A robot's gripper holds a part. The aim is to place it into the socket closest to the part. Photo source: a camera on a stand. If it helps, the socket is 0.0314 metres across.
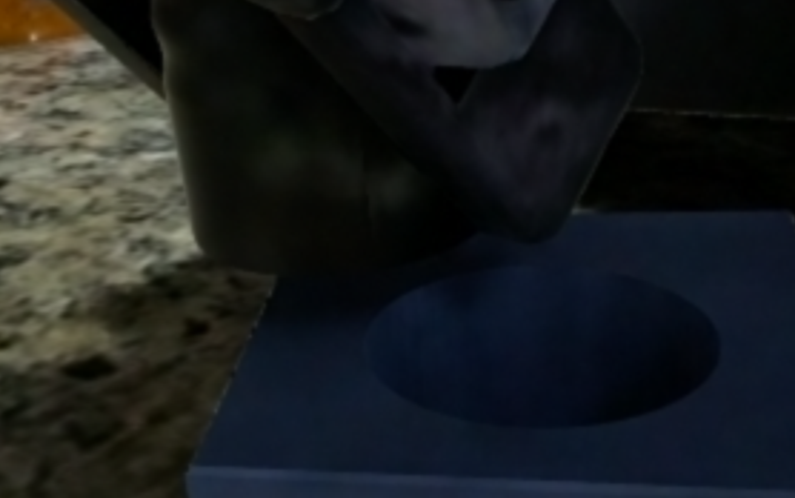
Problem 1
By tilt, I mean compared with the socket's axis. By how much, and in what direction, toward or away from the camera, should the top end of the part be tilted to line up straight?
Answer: 3° away from the camera
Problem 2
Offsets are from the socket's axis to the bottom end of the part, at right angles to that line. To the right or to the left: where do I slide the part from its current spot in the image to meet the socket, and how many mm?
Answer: To the right, 17.1 mm
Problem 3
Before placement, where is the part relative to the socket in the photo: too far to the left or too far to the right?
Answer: It's too far to the left.
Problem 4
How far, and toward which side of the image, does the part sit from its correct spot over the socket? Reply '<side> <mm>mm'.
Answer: left 17.1mm
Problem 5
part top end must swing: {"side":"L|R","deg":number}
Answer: {"side":"R","deg":2}
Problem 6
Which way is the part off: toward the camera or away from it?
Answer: Away from the camera, 10.6 mm.
